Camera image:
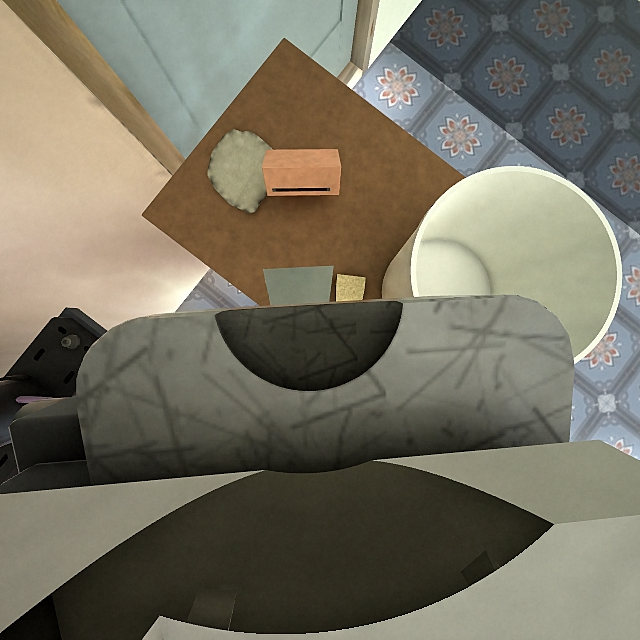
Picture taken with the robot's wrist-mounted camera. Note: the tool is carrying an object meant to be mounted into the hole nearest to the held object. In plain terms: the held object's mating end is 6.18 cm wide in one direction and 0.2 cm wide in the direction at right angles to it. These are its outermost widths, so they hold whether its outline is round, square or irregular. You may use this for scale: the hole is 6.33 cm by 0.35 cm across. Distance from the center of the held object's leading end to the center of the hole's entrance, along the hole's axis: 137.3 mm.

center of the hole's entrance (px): (301, 189)
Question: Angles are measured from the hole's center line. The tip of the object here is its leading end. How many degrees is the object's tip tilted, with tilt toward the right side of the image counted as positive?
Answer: -3°
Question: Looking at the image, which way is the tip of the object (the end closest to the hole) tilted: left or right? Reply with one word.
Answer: left
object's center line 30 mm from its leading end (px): (299, 295)
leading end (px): (298, 267)
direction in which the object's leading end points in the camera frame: [-0.09, -0.87, 0.49]
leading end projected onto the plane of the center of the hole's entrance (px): (301, 190)
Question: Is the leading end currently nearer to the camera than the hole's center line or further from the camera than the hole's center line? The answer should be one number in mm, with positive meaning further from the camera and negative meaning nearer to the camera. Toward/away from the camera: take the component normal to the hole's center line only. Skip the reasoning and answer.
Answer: +0.6
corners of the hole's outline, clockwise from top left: (275, 188), (326, 188), (326, 191), (275, 191)
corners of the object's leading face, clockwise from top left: (262, 268), (333, 265), (333, 266), (263, 270)
